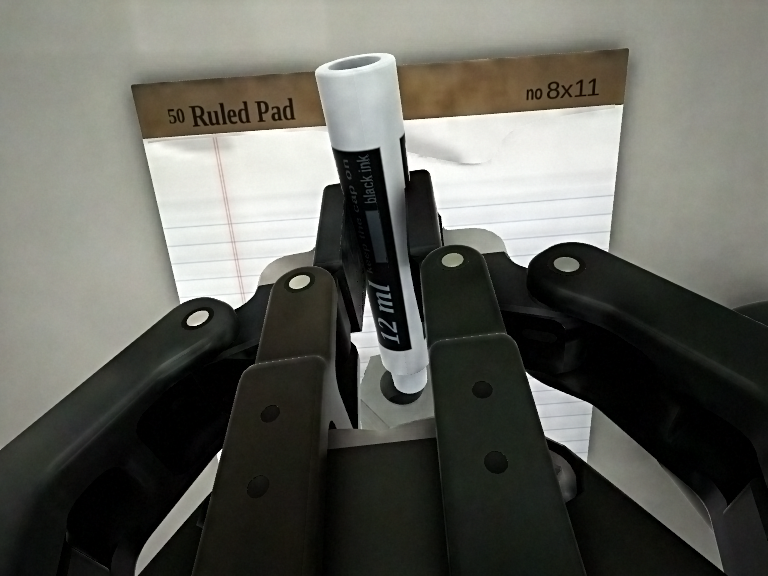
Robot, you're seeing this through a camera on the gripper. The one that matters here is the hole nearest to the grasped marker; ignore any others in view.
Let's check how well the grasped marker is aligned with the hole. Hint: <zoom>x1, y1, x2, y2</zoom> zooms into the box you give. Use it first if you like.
<zoom>220, 240, 540, 560</zoom>
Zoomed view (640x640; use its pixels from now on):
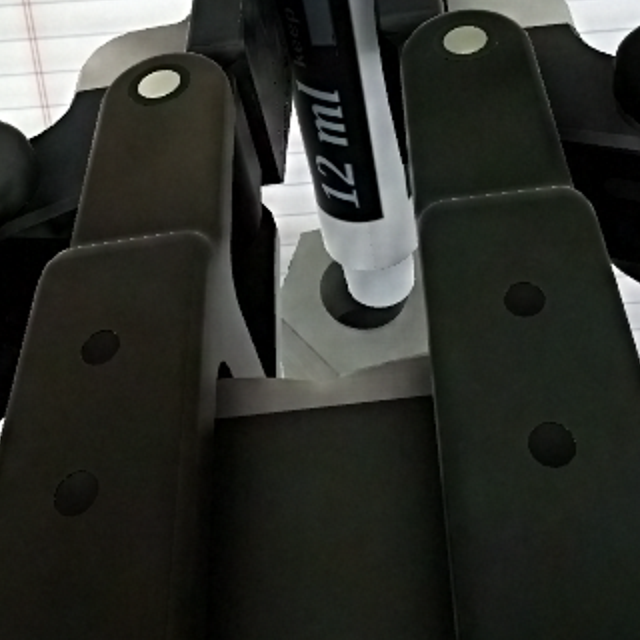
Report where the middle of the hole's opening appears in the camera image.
(363, 288)
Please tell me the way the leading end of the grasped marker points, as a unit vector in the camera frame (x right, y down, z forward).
[0.15, 0.78, 0.61]
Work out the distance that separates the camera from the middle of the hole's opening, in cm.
18.2 cm
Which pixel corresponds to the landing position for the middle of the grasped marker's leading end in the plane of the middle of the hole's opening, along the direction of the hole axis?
(379, 331)
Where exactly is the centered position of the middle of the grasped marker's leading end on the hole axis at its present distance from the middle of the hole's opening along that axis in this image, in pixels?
(363, 234)
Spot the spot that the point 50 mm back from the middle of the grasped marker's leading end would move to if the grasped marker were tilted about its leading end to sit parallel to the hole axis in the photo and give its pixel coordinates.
(385, 99)
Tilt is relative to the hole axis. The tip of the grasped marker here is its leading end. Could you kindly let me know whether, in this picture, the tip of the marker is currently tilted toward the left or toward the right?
The tip is tilted toward the right.
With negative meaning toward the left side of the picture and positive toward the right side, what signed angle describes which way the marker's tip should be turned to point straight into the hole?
-7°
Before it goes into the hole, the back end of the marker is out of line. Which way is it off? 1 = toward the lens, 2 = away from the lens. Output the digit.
2
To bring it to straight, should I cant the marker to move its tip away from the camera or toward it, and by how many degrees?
Tip away from the camera, 11°
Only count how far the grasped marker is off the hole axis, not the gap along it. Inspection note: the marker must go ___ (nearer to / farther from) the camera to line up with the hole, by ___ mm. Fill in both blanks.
Farther from, 9.5 mm
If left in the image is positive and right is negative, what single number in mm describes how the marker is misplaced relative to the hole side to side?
-3.2 mm
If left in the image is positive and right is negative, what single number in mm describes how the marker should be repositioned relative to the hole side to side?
+3.2 mm
